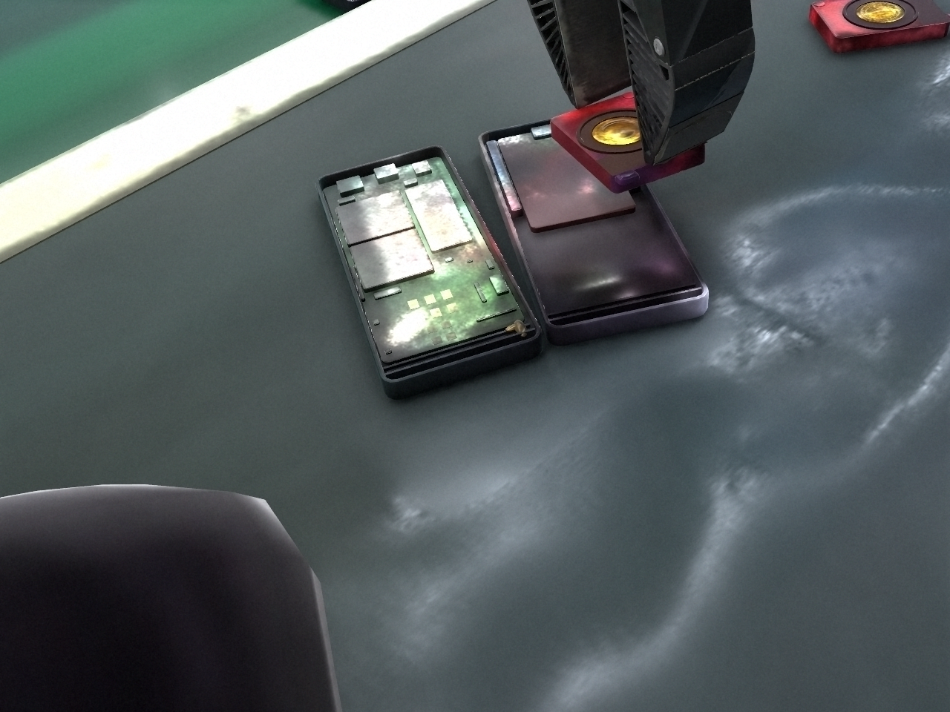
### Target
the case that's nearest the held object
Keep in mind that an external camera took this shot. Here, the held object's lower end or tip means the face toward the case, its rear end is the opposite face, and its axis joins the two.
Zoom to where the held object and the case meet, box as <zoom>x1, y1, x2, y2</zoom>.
<zoom>370, 50, 920, 600</zoom>
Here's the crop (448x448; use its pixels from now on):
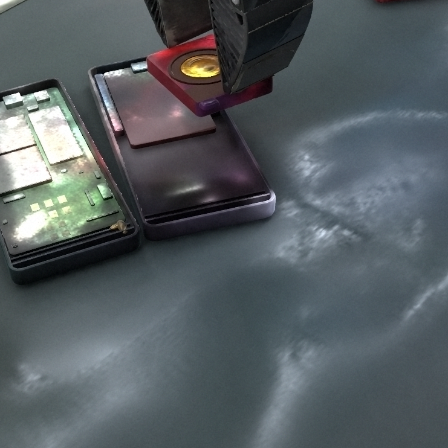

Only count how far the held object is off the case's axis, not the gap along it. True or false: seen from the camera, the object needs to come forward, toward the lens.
True

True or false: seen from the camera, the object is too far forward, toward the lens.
False

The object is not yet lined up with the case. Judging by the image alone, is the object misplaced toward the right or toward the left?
Toward the right

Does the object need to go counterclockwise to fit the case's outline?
No

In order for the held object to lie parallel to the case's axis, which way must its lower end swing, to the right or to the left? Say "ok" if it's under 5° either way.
ok

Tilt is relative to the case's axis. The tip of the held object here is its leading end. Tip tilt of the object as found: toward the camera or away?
As found, the tip is tilted 4° toward the camera.

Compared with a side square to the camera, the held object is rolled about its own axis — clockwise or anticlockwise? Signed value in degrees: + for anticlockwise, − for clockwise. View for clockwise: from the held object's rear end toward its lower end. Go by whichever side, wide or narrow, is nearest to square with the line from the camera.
+27
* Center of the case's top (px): (171, 126)
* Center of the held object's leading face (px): (207, 81)
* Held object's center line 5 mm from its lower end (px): (207, 69)
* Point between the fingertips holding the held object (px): (225, 61)
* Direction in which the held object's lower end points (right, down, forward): [0.15, 0.75, 0.64]
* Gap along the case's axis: 16.2 mm
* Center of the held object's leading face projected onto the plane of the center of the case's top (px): (207, 114)
